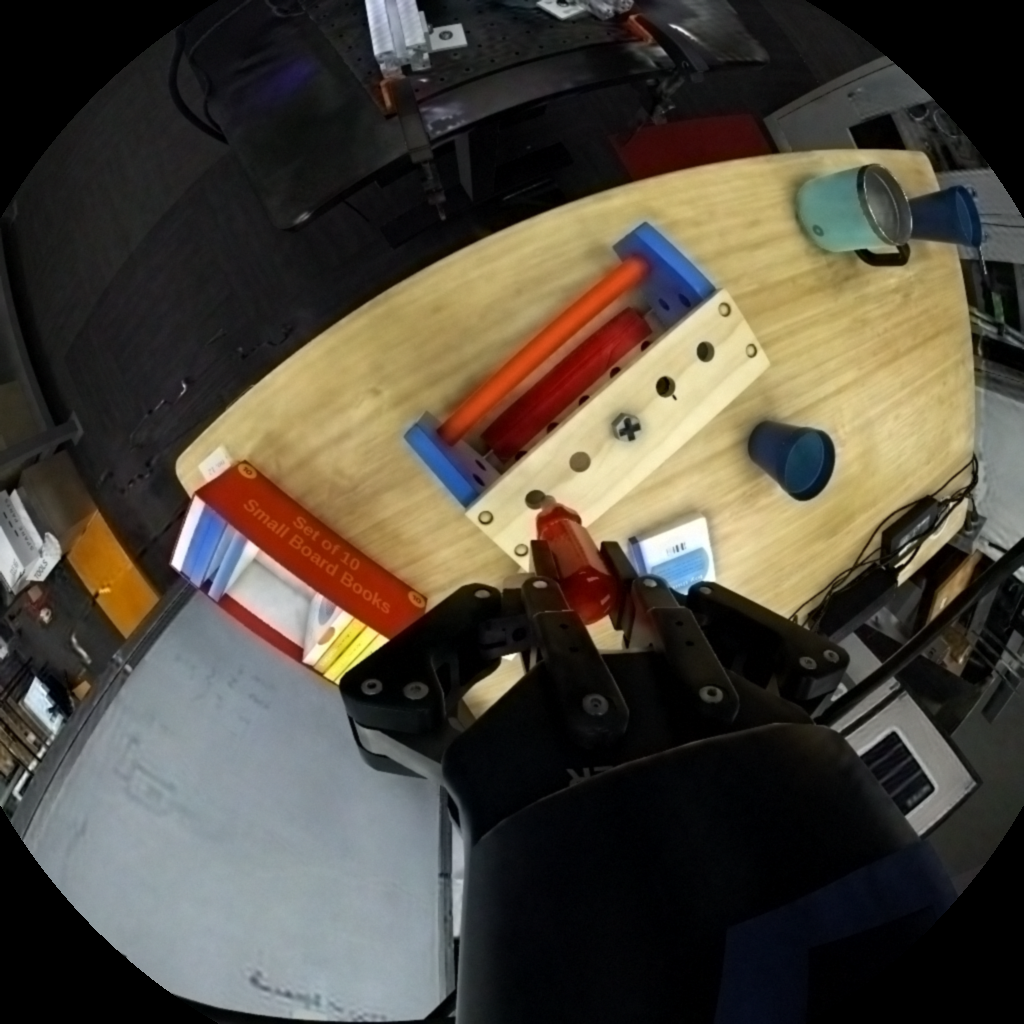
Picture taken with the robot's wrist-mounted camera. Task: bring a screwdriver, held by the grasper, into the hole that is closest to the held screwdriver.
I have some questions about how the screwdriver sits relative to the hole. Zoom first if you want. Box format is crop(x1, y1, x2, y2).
crop(480, 440, 580, 540)
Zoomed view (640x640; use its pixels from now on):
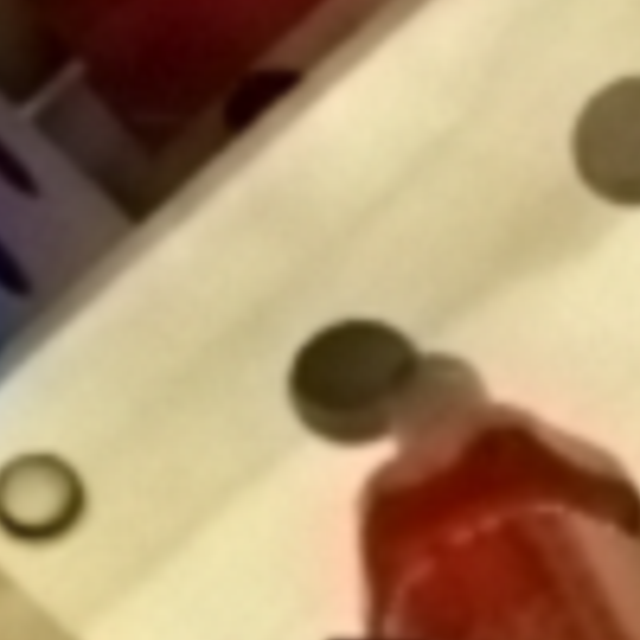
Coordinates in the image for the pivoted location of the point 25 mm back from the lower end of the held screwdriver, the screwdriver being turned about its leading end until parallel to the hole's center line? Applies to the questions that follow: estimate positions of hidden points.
(458, 470)
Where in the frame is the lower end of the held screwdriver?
(421, 369)
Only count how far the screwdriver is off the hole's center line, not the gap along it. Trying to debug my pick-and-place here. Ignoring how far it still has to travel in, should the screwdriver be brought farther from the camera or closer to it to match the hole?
Farther
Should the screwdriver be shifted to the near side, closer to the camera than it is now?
No
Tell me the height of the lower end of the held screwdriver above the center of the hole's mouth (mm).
16.3
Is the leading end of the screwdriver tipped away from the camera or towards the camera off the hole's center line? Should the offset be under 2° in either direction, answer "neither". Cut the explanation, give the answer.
away
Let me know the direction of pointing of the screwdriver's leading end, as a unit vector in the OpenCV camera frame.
[-0.04, -0.31, 0.95]
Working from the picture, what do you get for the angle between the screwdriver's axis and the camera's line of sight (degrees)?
18
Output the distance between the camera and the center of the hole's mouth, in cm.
28.4 cm
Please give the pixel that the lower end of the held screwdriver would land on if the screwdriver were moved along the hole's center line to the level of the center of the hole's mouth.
(401, 311)
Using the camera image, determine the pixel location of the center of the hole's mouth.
(357, 383)
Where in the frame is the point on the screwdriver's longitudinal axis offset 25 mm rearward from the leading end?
(452, 444)
